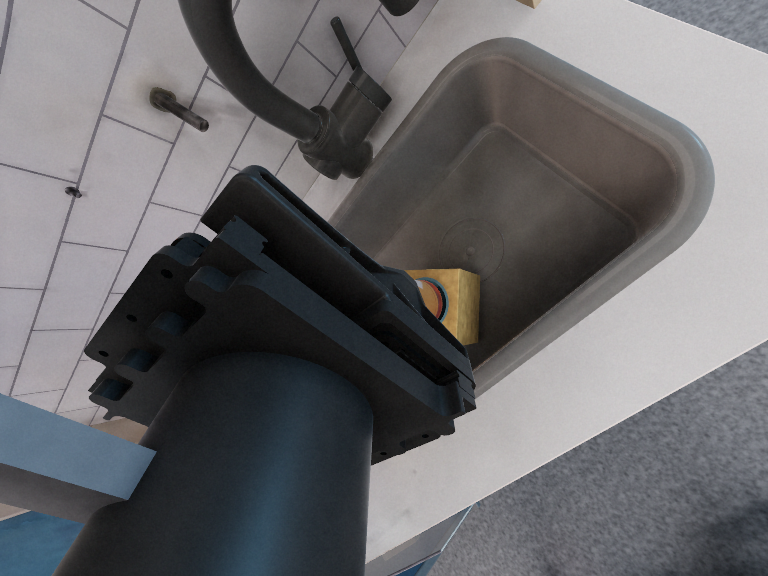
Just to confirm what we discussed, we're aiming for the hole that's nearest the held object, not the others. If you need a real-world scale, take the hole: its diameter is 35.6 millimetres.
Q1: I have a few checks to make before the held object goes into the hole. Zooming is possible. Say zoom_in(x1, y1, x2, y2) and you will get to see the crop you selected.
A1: zoom_in(380, 250, 480, 350)
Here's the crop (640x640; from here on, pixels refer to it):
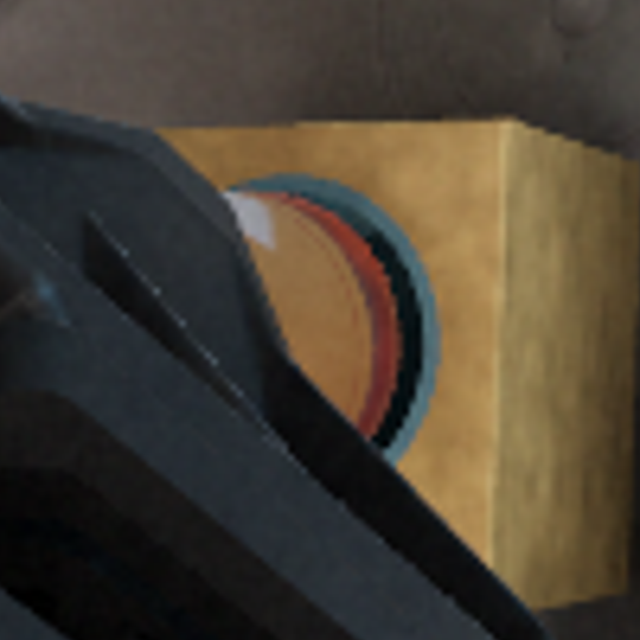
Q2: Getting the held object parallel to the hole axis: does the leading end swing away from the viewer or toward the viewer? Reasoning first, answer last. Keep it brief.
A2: Leading end at [262, 342]
10 mm back along its center line: [226, 346]
If it were straight, that would be at [219, 338]
The difference has a component of 7.2 px toward the viewer
At about 8.04 px/mm, that's 7.2 / 8.04 = 0.9 mm
Its tail end leans asin(0.9 / 10) = 5° that way, so its leading end points away from the viewer
Answer: Toward
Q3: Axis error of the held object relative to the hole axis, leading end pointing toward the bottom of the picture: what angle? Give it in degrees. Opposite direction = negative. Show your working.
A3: Leading end at [262, 342]
10 mm back along its center line: [226, 346]
If it were straight, that would be at [219, 338]
The difference has a component of 7.5 px toward the bottom of the picture
At about 9.19 px/mm, that's 7.5 / 9.19 = 0.8 mm
Its tail end leans asin(0.8 / 10) = 5° that way, so its leading end points toward the top of the picture
Answer: -5
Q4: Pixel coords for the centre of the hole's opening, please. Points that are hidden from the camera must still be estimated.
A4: [280, 344]
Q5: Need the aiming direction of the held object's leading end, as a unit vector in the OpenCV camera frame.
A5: [0.50, -0.01, 0.86]
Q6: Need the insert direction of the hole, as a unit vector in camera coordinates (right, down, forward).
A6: [0.57, 0.08, 0.82]
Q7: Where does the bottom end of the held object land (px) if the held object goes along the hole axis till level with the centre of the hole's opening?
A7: [281, 343]
